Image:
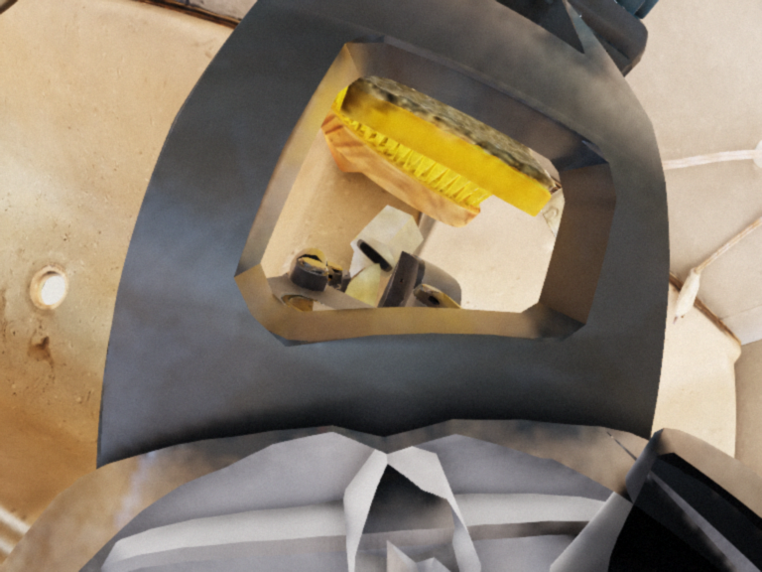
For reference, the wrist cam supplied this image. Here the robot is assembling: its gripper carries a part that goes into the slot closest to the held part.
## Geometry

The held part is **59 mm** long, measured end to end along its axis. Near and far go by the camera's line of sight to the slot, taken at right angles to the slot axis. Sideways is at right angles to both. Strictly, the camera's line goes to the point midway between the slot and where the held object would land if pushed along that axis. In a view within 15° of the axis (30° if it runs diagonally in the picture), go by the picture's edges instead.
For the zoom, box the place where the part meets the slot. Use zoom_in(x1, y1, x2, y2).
zoom_in(330, 210, 430, 310)
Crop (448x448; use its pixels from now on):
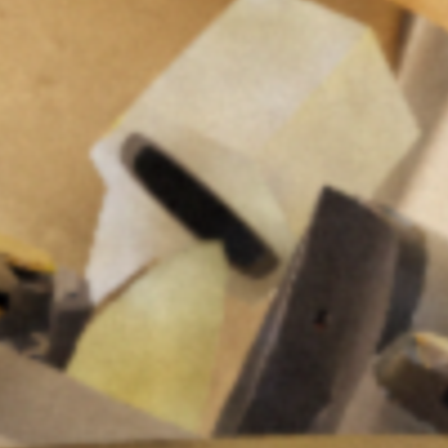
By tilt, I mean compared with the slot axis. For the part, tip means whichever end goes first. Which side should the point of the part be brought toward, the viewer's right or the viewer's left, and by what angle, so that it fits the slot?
The viewer's right, 11°
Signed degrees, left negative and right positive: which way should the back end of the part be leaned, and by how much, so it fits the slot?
-11°
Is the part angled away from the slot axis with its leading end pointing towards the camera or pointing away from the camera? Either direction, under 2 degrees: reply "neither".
Towards
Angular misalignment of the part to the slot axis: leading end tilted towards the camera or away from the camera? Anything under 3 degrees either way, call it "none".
Towards
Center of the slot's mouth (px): (196, 208)
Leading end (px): (216, 239)
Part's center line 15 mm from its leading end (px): (150, 353)
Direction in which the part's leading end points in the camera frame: [0.46, -0.83, 0.32]
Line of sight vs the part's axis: 69 degrees
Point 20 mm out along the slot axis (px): (85, 331)
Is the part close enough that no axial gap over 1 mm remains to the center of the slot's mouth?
Yes
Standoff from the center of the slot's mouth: 0.4 mm
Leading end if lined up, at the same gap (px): (194, 210)
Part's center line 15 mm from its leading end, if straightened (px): (136, 331)
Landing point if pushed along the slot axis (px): (218, 237)
